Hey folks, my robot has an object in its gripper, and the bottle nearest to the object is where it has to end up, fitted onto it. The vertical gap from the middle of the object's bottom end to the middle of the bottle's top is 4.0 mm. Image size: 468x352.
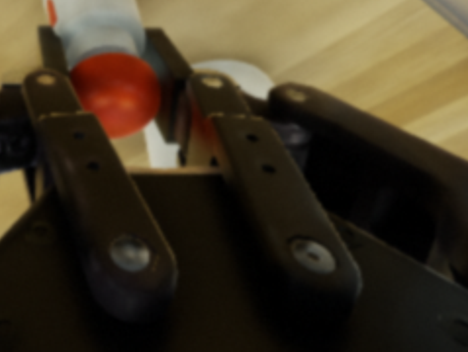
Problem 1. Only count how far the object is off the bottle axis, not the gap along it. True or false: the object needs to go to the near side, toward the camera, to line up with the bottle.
True

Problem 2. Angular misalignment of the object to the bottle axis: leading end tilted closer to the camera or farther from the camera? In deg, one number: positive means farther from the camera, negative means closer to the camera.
1
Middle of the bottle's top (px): x=105, y=72
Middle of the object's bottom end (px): x=108, y=88
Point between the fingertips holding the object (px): x=97, y=51
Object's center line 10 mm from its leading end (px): x=114, y=113
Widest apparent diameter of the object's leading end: 97 px
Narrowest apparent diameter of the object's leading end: 69 px
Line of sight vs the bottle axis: 45°
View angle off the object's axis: 46°
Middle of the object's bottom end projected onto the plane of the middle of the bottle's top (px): x=106, y=79
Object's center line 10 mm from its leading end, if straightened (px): x=114, y=113
